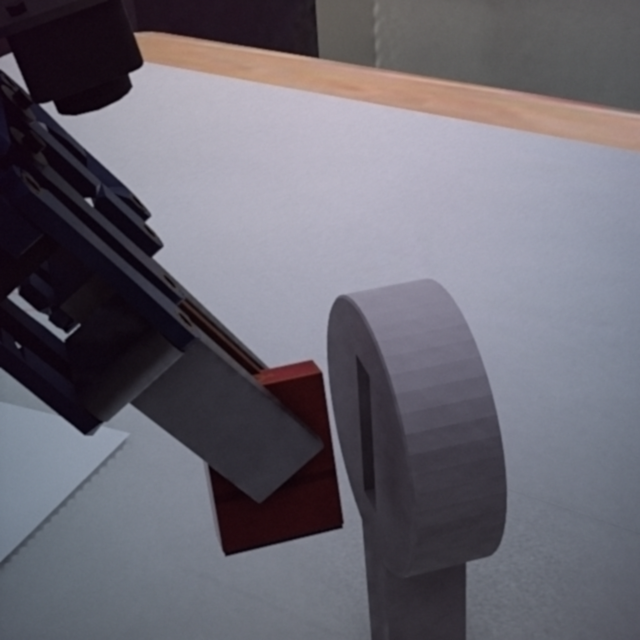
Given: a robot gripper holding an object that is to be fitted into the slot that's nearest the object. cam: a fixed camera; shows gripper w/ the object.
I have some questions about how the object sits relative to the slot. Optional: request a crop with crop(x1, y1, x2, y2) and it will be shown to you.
crop(170, 260, 460, 550)
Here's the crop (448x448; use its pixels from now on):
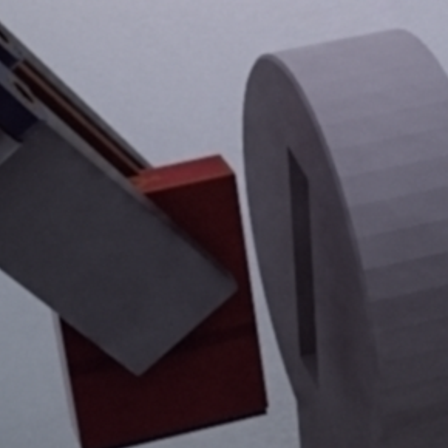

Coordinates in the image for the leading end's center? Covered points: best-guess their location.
(245, 284)

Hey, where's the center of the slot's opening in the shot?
(303, 271)

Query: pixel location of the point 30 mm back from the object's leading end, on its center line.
(67, 325)

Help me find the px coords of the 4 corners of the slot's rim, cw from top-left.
(287, 144), (308, 179), (319, 394), (299, 355)

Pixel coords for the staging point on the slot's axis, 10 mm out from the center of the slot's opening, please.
(247, 283)

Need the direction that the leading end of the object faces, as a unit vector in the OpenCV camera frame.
[0.96, -0.20, 0.20]

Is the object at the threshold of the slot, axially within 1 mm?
No

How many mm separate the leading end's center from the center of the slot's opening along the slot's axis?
13 mm

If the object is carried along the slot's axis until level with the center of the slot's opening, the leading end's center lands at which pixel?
(318, 268)

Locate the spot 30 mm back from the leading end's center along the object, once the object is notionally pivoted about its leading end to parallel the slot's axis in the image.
(67, 323)

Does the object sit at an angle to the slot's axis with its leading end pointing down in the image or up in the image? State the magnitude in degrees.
Up, 1°

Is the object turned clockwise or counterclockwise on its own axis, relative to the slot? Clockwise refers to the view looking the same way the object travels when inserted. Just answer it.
Counterclockwise

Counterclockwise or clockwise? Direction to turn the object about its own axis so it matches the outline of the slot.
Clockwise

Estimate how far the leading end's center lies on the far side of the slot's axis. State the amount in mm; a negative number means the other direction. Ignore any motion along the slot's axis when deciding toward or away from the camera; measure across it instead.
-11

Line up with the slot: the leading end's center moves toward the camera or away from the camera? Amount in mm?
Away, 11 mm

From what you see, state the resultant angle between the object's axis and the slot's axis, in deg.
1°
